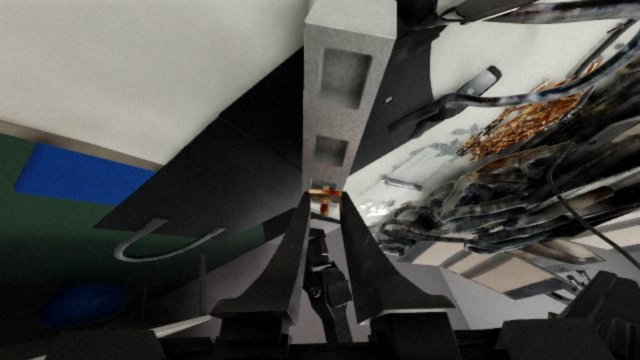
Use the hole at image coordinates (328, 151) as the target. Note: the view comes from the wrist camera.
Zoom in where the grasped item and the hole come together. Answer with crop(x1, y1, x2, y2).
crop(260, 90, 410, 240)
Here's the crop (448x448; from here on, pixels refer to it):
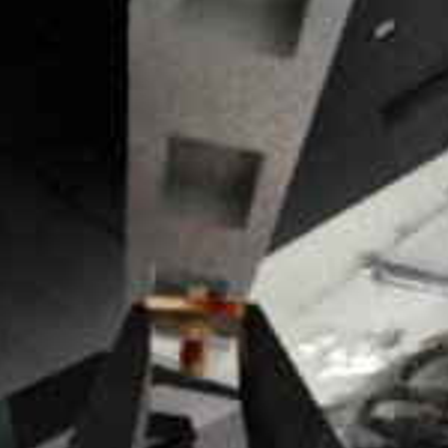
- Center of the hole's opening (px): (205, 185)
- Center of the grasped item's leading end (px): (197, 288)
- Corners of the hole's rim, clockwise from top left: (160, 130), (267, 152), (244, 231), (154, 212)
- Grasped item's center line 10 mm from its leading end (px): (194, 333)
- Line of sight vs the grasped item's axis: 74 degrees
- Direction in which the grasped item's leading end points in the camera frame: [0.08, -0.95, 0.30]
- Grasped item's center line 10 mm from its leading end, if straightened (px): (189, 328)
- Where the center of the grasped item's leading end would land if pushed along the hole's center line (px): (209, 236)
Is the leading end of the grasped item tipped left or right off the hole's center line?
Left
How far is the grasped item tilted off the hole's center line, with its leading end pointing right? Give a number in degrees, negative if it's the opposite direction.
-8
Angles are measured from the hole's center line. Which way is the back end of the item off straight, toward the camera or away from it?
Away from the camera, by 15°.
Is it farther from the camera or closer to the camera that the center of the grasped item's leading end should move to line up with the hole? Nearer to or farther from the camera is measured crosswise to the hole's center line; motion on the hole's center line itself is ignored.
Closer
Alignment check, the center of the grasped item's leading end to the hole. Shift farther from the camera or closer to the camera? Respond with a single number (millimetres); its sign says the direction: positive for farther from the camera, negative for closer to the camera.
-17.7
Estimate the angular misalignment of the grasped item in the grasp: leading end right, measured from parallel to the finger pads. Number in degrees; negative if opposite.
5
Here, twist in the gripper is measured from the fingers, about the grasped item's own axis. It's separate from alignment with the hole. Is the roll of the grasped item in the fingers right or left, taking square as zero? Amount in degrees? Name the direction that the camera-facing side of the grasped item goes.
5 degrees left
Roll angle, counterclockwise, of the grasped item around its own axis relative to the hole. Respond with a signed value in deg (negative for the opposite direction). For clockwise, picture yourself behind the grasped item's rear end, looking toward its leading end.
6
